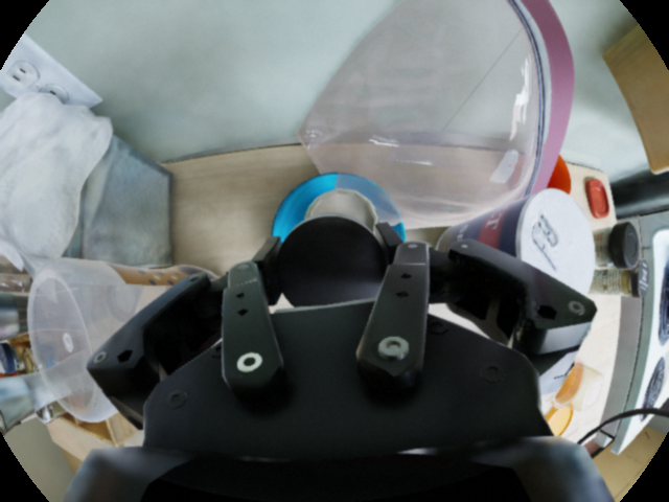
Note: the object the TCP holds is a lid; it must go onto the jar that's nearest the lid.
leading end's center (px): (331, 263)
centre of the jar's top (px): (342, 222)
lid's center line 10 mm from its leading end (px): (330, 270)
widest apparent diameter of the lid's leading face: 102 px
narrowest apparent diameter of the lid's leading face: 97 px
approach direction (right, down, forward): [-0.01, 0.08, 1.00]
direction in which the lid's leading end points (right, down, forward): [0.00, -0.26, 0.97]
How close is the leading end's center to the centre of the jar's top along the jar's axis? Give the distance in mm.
Unclear when looking along the axis: about 18 to 35 mm. A look from the side would help.
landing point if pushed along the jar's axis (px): (331, 265)
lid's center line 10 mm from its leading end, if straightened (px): (331, 263)
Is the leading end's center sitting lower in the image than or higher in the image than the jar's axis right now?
lower
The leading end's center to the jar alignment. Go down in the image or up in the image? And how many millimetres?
up, 26.0 mm
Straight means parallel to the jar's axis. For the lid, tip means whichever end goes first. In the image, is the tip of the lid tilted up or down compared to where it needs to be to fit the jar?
up
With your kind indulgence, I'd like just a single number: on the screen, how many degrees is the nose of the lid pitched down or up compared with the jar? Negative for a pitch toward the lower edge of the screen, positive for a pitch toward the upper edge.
+20°
